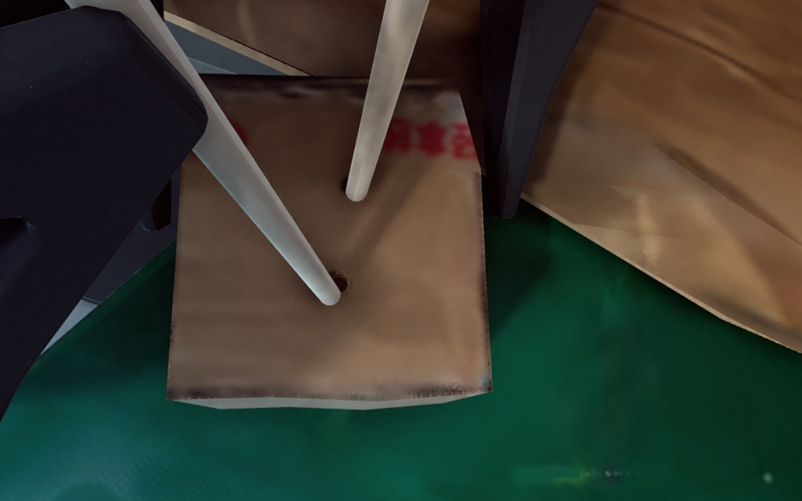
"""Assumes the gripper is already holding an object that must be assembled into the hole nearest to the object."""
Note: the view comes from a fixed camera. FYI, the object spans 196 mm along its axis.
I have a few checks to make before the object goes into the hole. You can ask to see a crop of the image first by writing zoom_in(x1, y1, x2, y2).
zoom_in(270, 240, 370, 340)
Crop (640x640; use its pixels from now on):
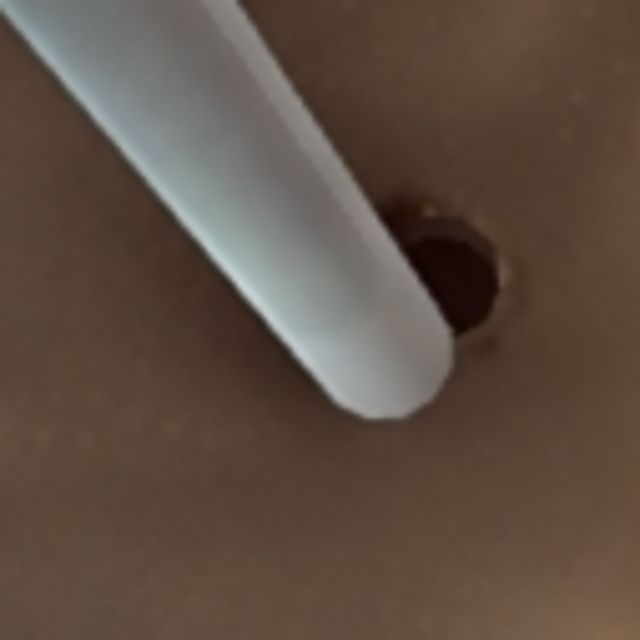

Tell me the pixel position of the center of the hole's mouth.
(437, 277)

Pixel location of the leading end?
(388, 356)

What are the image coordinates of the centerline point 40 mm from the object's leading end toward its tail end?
(156, 46)

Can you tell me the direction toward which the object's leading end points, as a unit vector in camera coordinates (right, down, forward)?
[0.04, 0.27, 0.96]

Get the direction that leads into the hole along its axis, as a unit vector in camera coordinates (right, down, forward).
[-0.08, 0.23, 0.97]

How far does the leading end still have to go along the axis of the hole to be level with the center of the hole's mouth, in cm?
Unclear when looking along the axis: roughly 0.00 to 1.10 cm. A look from the side would settle it.

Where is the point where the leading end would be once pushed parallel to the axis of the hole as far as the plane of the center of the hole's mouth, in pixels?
(388, 359)

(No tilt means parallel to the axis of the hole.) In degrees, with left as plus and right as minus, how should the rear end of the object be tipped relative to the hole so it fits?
-7°

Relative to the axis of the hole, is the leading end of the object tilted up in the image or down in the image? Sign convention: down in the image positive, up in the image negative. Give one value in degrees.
+2

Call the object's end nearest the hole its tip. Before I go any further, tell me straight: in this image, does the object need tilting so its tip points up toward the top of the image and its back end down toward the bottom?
Yes

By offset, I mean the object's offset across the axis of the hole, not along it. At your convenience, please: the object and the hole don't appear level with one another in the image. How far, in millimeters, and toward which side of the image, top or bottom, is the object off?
Toward the bottom, 3.0 mm

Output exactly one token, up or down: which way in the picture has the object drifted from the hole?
down
